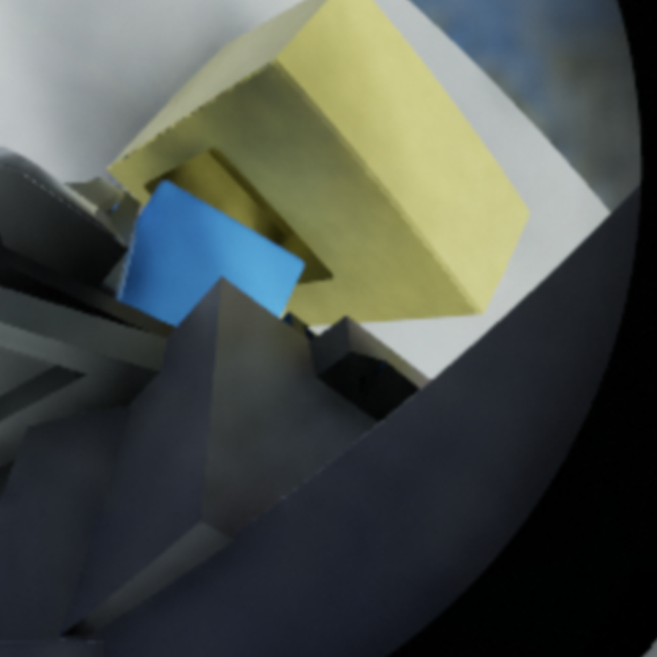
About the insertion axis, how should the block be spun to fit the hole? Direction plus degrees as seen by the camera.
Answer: CW 19°

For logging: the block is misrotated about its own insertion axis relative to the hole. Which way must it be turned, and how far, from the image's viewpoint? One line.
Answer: clockwise 19 degrees

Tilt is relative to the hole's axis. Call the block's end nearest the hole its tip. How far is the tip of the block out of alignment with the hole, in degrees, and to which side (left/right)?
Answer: 8 degrees, left

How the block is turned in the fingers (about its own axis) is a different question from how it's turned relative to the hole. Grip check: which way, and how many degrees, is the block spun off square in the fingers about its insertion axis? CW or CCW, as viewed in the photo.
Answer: CCW 13°
